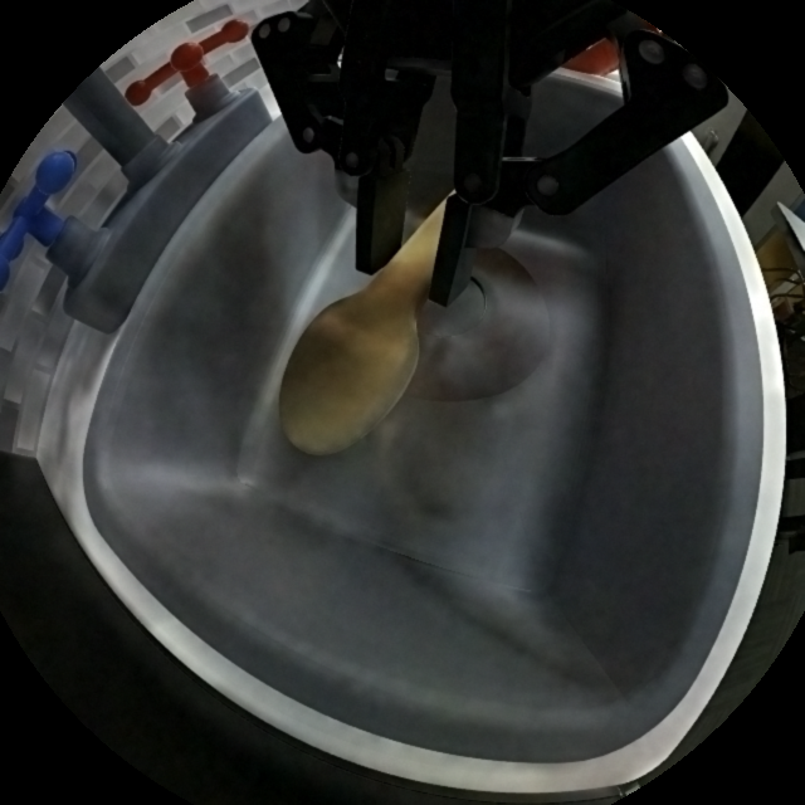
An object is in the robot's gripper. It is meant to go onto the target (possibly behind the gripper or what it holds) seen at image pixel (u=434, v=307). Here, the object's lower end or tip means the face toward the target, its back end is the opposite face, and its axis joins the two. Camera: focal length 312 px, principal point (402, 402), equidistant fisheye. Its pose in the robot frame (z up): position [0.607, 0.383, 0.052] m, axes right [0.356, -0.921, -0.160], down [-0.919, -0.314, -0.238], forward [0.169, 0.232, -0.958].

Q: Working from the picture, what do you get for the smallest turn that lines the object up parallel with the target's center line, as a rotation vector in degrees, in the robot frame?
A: [-1, -1, 0]

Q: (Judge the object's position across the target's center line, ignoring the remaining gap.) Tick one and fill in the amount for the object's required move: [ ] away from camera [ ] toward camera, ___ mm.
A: Toward camera, 4.3 mm

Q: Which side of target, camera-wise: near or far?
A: Far.

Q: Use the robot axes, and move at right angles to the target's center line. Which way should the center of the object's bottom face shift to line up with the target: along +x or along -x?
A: -x

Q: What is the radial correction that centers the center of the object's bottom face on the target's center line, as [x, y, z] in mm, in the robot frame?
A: [-3.5, -2.6, 0.0]

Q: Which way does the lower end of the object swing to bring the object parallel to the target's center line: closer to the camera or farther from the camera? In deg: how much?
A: 0 deg

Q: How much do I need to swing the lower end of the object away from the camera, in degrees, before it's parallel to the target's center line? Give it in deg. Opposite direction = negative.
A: 0

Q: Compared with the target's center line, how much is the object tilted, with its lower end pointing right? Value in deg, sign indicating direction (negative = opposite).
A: -1

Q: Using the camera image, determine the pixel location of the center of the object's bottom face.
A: (426, 272)

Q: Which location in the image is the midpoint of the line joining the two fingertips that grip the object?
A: (412, 276)

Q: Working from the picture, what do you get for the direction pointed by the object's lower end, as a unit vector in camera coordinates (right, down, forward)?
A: [0.14, 0.25, 0.96]

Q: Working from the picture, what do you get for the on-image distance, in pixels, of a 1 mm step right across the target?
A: 2.3

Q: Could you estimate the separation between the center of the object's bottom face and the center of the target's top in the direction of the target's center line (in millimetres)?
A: 20.4
